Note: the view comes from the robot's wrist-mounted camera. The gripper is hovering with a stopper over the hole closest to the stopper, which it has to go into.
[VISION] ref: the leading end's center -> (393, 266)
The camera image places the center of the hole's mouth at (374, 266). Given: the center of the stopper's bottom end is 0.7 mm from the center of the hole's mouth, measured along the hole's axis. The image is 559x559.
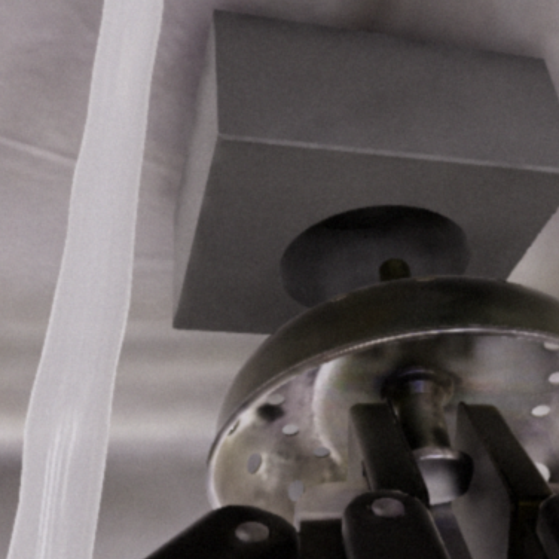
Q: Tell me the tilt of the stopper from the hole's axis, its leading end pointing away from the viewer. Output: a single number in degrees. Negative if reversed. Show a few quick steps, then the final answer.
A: If it were straight, the stopper would be seen about 56° from end-on
It's seen about 46° from end-on
Its rear end leans 56 - 46 = 10° toward the viewer, so its leading end points away from the viewer
Answer: +10
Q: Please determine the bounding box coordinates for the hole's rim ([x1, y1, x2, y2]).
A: [278, 205, 470, 317]
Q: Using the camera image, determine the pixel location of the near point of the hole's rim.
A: (363, 207)
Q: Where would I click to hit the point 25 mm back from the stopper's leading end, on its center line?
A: (409, 357)
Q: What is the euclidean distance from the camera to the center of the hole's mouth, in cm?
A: 19.5 cm
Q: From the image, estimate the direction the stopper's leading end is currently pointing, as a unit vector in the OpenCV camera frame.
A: [-0.02, -0.68, 0.73]
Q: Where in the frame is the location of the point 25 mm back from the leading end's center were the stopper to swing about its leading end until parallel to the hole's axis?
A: (411, 369)
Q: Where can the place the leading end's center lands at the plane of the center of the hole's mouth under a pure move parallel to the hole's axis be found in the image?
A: (392, 264)
